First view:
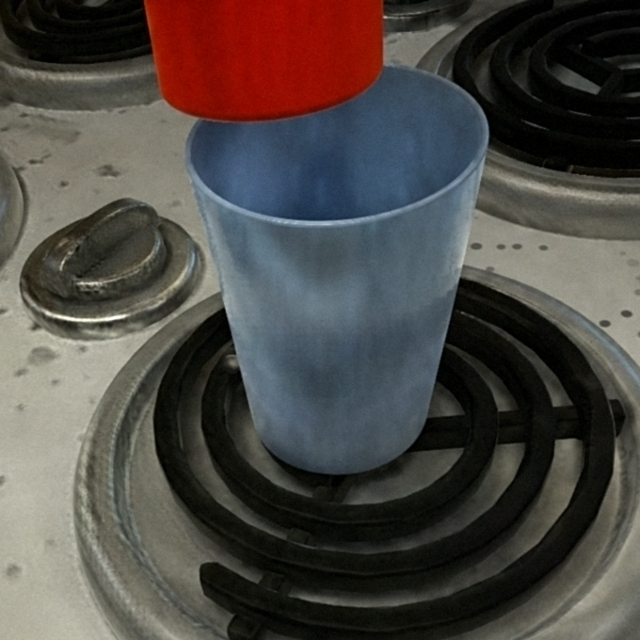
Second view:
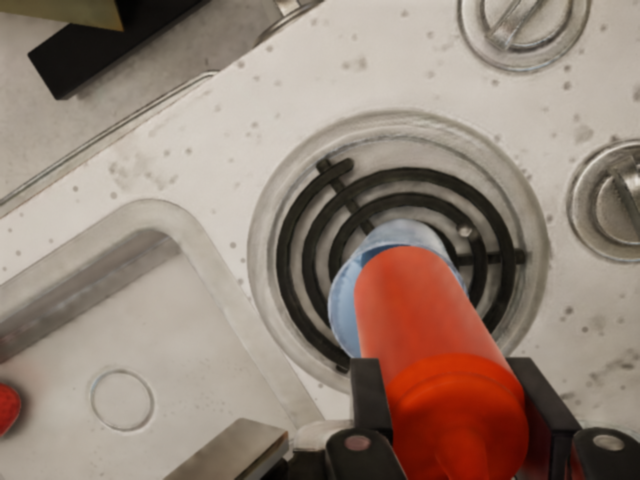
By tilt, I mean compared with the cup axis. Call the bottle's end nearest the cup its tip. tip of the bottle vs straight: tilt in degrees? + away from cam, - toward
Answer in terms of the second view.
-4°
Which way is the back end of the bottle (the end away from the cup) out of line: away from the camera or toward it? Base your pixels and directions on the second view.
Away from the camera
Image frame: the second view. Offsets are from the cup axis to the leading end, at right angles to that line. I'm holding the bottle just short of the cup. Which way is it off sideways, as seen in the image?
Right.
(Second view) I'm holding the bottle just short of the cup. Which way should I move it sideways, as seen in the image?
Left.
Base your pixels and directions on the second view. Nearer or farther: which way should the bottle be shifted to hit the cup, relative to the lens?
Farther
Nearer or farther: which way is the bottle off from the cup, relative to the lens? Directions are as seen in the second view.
Nearer
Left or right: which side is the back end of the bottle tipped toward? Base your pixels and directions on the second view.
Right
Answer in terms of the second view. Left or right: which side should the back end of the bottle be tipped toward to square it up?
Left
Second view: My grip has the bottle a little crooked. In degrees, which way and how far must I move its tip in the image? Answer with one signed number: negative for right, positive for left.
-8°
